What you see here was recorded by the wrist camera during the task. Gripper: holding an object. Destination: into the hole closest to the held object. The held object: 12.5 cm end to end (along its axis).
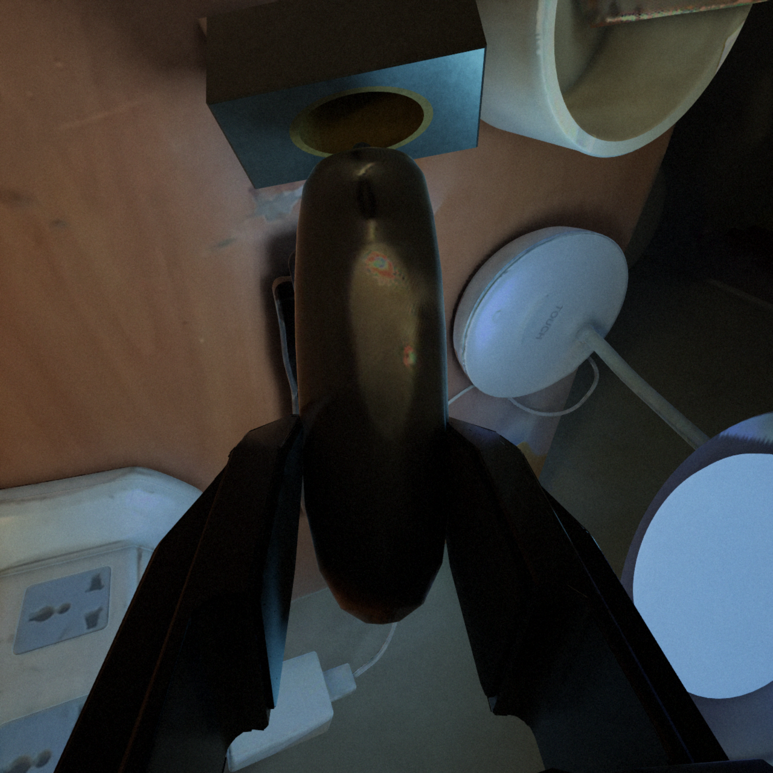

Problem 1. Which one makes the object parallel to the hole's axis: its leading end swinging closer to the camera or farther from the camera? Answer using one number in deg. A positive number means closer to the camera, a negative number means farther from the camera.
+9
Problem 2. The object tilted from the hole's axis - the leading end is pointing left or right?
right
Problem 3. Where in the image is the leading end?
(362,151)
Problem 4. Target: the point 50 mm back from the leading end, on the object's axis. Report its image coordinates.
(368,285)
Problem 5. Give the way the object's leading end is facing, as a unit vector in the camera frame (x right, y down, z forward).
[-0.05, -0.90, 0.44]
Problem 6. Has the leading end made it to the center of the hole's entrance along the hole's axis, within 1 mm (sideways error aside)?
no
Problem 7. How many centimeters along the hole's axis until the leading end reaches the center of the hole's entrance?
1.0 cm
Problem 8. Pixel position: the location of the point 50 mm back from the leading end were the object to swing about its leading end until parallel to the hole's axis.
(381,300)
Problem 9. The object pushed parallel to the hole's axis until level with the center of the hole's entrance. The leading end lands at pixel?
(358,125)
